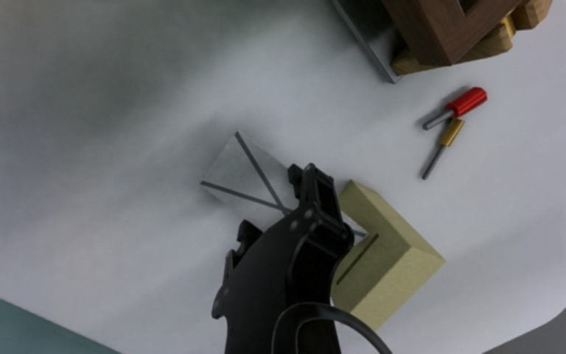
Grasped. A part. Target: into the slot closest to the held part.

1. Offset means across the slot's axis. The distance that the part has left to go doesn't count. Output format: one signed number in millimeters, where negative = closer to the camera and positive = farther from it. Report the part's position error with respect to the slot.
4.8
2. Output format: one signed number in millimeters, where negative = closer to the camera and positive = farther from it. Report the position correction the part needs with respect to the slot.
-4.8
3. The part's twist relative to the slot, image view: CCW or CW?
CW
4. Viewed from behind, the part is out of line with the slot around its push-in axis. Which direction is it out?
Clockwise
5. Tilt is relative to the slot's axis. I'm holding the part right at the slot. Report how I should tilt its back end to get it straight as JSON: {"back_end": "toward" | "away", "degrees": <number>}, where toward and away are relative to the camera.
{"back_end": "toward", "degrees": 9}
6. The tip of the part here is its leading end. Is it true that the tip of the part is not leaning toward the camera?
No
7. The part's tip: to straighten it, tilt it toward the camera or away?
Away, by 9°.
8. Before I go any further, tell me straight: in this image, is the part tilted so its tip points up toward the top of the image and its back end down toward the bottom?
No
